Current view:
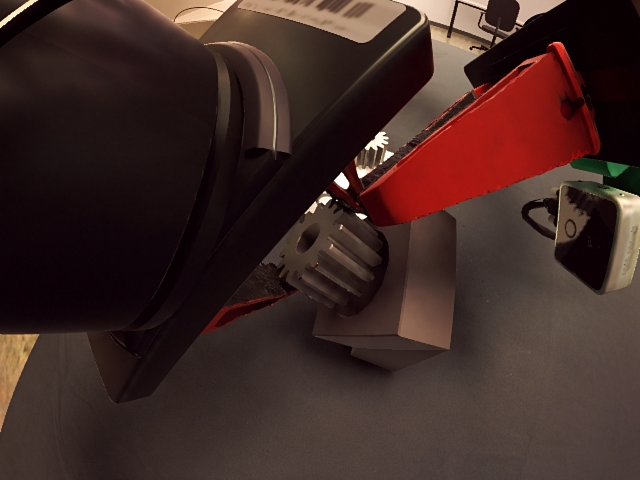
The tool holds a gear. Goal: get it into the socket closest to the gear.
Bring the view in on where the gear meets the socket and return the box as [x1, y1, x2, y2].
[250, 210, 430, 390]
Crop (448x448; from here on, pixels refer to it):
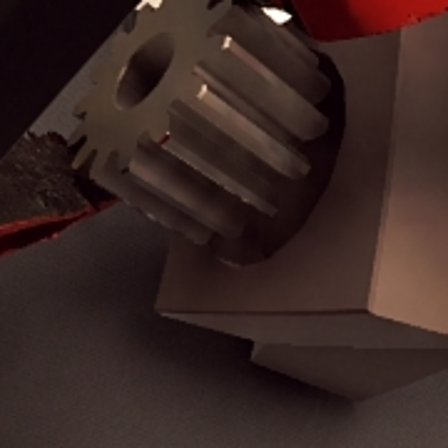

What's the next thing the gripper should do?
Swing the gear's tail end 10 degrees down in the image and 7 degrees away from the camera, pivoting on its leading end. Then push it straight in.
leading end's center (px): (242, 142)
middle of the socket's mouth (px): (266, 154)
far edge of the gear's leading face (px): (191, 117)
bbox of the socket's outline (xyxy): [202, 49, 345, 265]
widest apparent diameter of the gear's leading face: 225 px
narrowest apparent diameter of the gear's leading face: 127 px
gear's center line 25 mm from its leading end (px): (144, 71)
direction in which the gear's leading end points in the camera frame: [0.72, 0.53, 0.45]
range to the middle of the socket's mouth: 13.4 cm
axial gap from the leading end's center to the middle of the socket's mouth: 6.0 mm
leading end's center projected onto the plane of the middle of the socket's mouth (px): (267, 153)
